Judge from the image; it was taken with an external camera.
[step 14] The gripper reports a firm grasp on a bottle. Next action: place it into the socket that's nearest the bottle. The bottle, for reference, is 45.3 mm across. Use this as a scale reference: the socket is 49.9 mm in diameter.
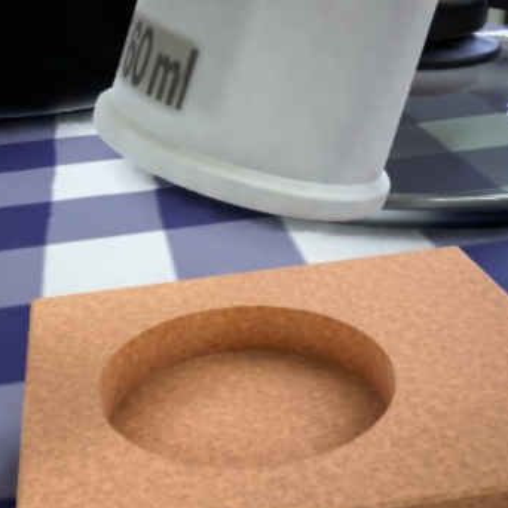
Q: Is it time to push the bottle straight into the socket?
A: No. Tilt the bottle's top 19 degrees left, pivoting on its lower end. Move the bottle 1.9 mm to the near side. Then push it straight in.
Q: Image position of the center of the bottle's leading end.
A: (238, 158)
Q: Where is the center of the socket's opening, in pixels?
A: (244, 374)
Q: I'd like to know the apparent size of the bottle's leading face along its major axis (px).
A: 302 px
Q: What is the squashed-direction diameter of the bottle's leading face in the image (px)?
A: 82 px
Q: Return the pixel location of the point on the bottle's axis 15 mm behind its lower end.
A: (268, 60)
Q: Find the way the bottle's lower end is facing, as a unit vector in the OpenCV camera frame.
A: [-0.26, 0.87, 0.42]
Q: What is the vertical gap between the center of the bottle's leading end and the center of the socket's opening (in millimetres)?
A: 37.3 mm
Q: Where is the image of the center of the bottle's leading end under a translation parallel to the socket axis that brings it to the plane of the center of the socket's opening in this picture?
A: (249, 368)
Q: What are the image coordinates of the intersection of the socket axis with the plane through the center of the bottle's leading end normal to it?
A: (232, 162)
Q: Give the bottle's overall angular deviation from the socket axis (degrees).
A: 20 degrees
